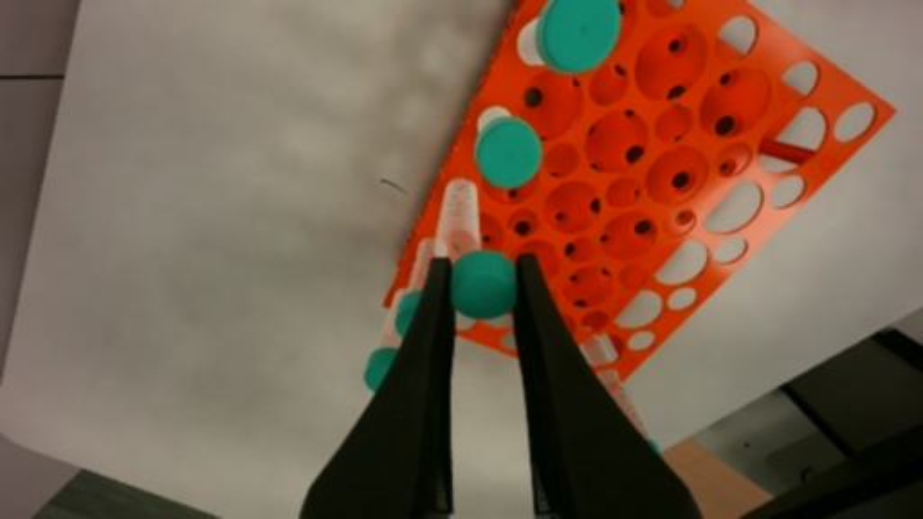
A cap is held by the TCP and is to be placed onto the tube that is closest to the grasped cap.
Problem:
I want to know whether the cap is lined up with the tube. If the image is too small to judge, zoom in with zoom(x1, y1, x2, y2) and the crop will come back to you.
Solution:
zoom(370, 150, 560, 340)
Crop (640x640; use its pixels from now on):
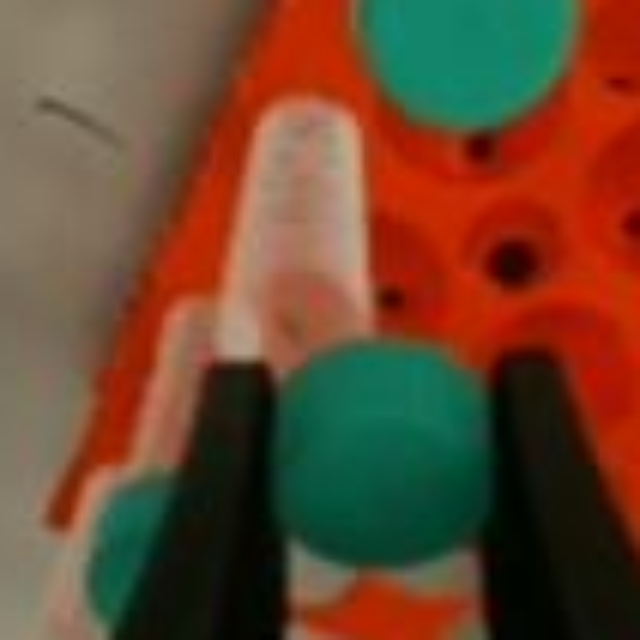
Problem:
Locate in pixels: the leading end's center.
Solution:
(379, 421)
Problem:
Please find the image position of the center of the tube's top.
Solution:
(293, 335)
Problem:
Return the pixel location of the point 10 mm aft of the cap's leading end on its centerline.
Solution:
(382, 495)
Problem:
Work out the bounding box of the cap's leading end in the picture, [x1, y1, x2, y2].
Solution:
[269, 333, 489, 499]
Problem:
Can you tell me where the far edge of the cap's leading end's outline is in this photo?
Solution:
(377, 499)
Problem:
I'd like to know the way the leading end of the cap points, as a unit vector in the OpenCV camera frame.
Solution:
[0.02, -0.63, 0.78]
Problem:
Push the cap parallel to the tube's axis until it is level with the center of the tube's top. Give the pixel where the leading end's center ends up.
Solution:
(374, 351)
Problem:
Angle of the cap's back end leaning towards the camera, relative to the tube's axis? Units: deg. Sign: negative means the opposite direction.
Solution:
-10
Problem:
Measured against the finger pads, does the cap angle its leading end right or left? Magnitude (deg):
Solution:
0°
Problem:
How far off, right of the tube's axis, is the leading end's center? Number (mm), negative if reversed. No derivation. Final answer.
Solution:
8.7
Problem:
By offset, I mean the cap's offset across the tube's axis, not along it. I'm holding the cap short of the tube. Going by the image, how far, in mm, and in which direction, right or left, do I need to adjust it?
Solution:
8.7 mm, left
